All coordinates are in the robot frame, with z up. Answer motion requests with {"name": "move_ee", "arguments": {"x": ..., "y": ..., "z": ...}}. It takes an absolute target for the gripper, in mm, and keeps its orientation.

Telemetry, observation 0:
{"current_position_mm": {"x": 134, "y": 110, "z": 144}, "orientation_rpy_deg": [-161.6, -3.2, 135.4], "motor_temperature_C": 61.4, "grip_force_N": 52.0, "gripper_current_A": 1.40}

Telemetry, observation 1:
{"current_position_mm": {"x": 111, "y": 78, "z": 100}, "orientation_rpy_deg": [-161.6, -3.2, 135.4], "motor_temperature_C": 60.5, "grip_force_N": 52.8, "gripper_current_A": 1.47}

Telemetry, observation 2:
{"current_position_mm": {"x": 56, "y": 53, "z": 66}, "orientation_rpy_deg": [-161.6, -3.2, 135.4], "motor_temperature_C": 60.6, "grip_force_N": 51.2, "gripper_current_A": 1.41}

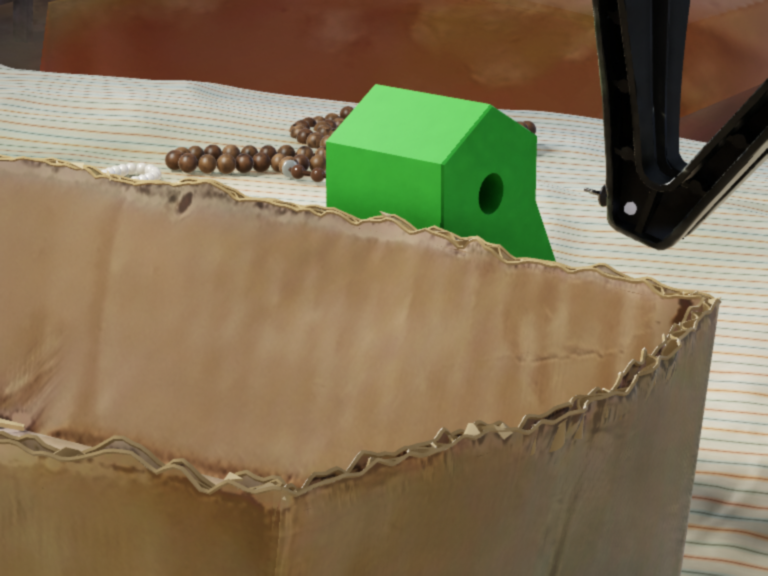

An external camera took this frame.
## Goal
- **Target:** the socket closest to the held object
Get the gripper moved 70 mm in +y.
{"name": "move_ee", "arguments": {"x": 56, "y": 123, "z": 66}}
